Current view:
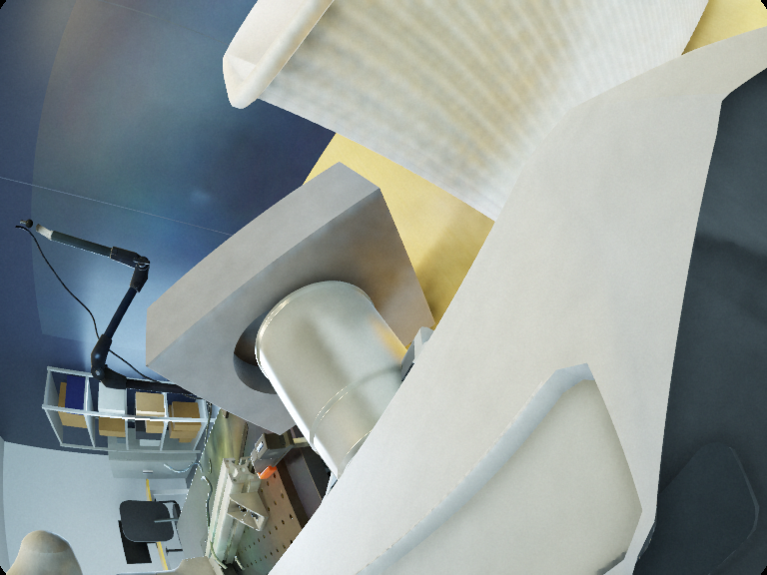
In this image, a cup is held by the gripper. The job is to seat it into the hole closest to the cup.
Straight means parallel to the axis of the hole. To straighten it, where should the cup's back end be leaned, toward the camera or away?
It should be leaned away from the camera.
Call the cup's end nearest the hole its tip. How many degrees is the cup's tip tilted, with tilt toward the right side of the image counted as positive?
-3°
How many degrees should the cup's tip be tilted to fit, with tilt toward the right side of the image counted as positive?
3°
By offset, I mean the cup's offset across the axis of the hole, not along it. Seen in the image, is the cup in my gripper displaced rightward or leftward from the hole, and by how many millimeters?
Rightward, 12 mm
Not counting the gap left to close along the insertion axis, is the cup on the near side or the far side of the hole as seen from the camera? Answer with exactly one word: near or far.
near
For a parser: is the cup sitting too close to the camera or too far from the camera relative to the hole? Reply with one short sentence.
It is too close to the camera.
